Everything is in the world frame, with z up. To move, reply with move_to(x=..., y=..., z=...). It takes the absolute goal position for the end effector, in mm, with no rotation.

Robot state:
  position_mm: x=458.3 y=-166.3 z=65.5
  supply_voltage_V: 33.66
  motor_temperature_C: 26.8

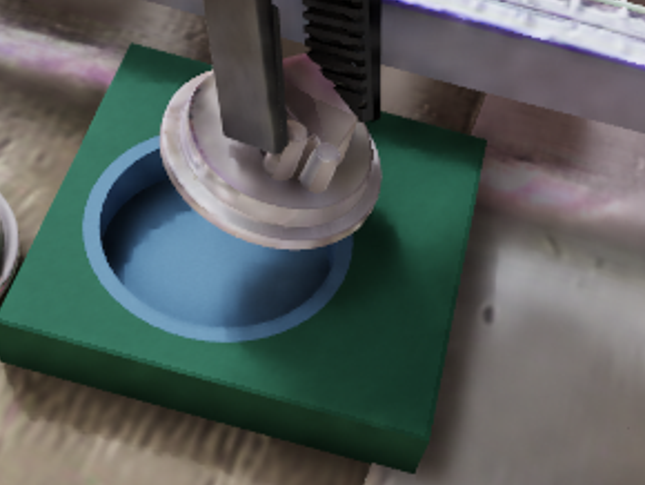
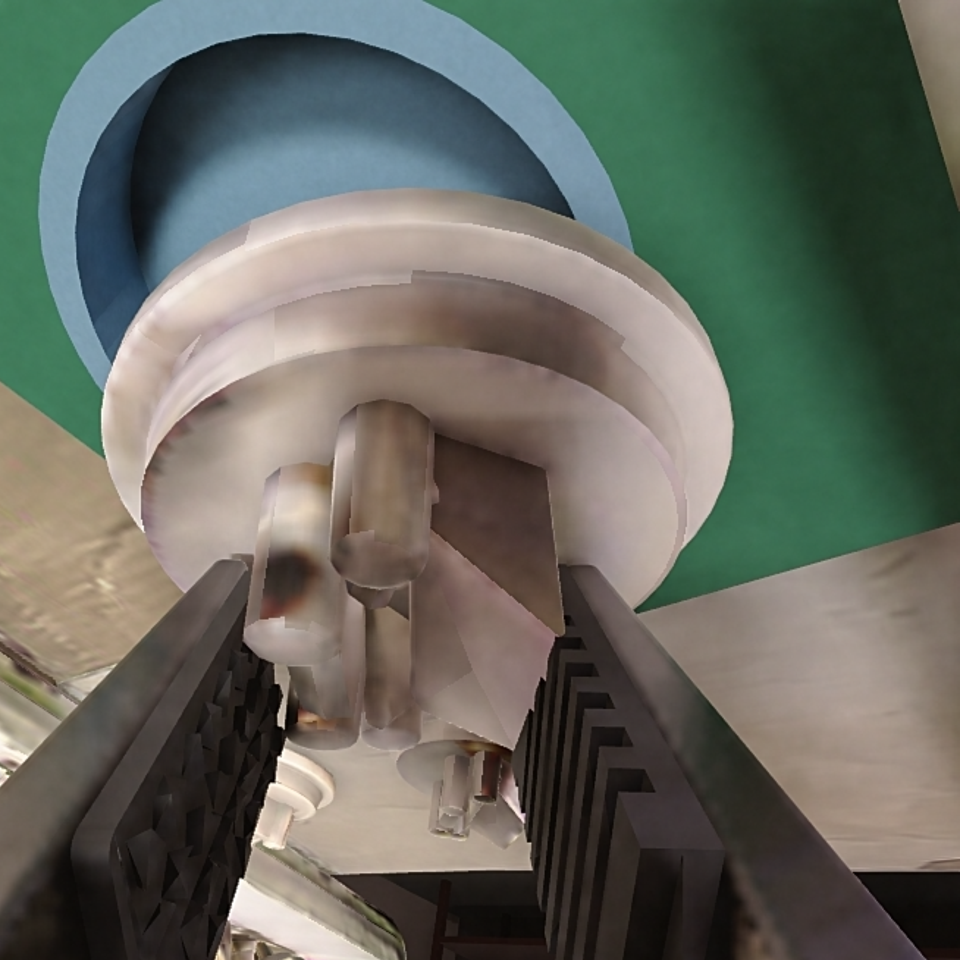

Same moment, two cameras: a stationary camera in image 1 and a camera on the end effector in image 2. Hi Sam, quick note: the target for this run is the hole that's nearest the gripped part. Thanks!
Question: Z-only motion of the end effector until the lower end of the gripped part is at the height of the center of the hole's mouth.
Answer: move_to(x=458.3, y=-166.3, z=42.1)

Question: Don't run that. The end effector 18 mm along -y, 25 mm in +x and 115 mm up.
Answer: move_to(x=483.3, y=-184.3, z=180.5)
